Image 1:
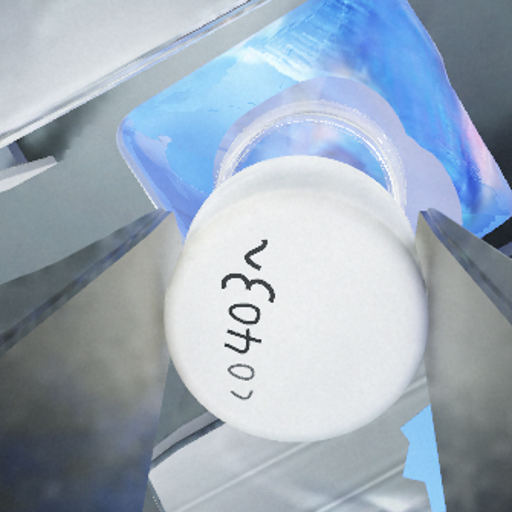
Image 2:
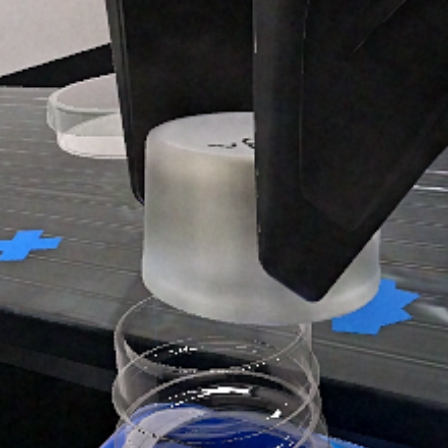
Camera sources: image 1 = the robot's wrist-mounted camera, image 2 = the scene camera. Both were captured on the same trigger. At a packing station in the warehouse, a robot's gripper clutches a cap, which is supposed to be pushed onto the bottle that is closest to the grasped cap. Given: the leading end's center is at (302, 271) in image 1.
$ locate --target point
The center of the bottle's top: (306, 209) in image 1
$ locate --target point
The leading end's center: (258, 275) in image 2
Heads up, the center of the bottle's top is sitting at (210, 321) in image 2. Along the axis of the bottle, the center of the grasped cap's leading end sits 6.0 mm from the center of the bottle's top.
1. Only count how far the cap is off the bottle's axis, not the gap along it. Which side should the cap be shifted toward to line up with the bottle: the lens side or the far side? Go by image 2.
the lens side
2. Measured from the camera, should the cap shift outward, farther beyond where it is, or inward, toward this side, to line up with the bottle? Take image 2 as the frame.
Inward
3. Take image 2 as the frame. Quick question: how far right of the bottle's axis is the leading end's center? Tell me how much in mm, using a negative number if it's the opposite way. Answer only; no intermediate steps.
+8.9
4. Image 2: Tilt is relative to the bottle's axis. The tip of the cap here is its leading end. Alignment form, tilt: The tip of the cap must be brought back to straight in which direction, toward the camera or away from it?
The tip must be brought back 3° away from the camera.
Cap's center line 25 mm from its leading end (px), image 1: (297, 325)
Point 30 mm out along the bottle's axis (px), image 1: (304, 238)
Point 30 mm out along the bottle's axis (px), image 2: (194, 155)
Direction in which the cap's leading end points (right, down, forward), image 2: [0.01, 0.97, 0.25]
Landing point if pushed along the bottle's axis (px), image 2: (260, 306)
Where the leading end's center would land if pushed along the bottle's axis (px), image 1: (302, 264)
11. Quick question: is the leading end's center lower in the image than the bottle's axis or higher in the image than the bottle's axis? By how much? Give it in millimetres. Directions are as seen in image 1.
Lower, 9.9 mm
